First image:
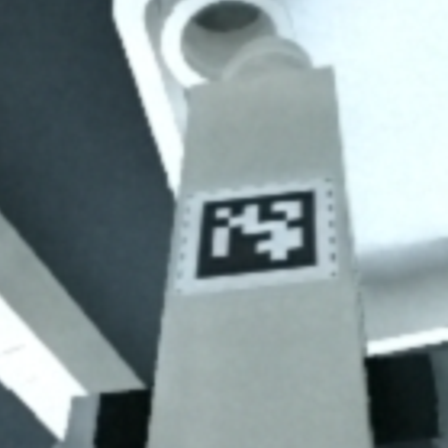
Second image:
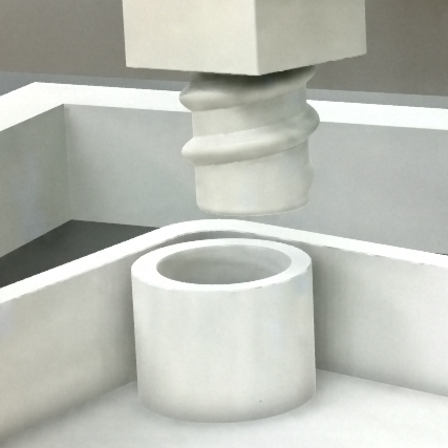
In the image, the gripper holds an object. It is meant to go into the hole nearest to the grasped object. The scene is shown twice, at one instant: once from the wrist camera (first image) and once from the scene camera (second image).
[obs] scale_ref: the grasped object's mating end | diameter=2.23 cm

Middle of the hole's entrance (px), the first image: (230, 44)
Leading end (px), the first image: (272, 71)
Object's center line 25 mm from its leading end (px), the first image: (272, 131)
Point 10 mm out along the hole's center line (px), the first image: (231, 66)
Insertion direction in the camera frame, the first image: [-0.09, -0.62, 0.78]
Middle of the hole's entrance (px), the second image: (222, 264)
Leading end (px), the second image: (254, 206)
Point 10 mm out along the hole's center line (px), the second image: (220, 211)
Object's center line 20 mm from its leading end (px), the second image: (248, 93)
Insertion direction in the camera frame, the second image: [0.03, 0.96, 0.29]
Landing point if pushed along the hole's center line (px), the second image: (256, 274)
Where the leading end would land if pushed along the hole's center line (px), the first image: (268, 43)

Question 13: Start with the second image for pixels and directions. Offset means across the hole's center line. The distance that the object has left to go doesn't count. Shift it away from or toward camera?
Away

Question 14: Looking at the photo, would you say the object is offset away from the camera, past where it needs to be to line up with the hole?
No

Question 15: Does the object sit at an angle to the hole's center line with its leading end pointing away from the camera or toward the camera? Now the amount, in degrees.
5° toward

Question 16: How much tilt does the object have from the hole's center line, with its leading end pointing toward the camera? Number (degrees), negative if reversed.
5
